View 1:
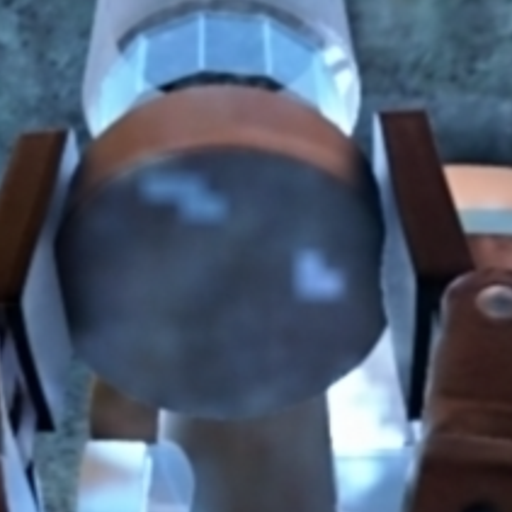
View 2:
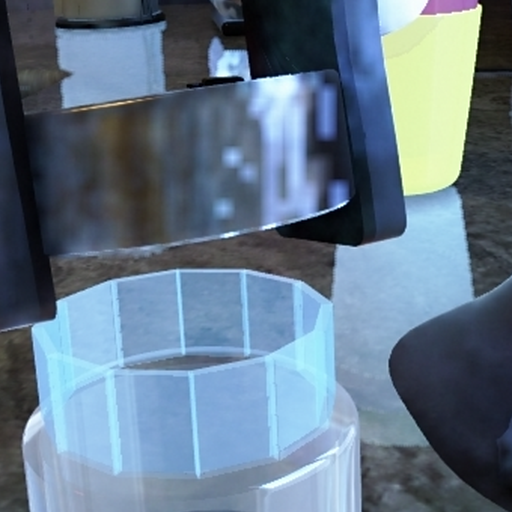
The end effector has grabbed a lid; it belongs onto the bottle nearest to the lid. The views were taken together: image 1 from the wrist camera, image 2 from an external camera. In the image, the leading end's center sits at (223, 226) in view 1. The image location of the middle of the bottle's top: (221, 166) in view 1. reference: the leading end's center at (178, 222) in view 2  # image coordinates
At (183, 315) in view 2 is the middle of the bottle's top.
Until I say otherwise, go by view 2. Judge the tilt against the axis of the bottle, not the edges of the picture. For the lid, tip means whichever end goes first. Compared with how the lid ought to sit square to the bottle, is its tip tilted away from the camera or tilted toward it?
Toward it

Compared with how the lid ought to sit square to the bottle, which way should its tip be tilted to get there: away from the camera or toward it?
Away from the camera

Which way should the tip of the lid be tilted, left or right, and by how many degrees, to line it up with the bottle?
Left, 5 degrees
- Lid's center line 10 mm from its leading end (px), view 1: (222, 271)
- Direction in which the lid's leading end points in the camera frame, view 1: [0.04, -0.41, 0.91]
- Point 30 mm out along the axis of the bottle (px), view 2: (166, 72)
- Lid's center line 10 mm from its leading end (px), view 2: (165, 140)
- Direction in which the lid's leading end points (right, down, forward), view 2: [0.15, 0.98, 0.12]
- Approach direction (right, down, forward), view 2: [0.05, 0.96, 0.28]
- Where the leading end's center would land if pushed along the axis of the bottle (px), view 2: (185, 315)
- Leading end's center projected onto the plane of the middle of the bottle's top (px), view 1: (223, 166)
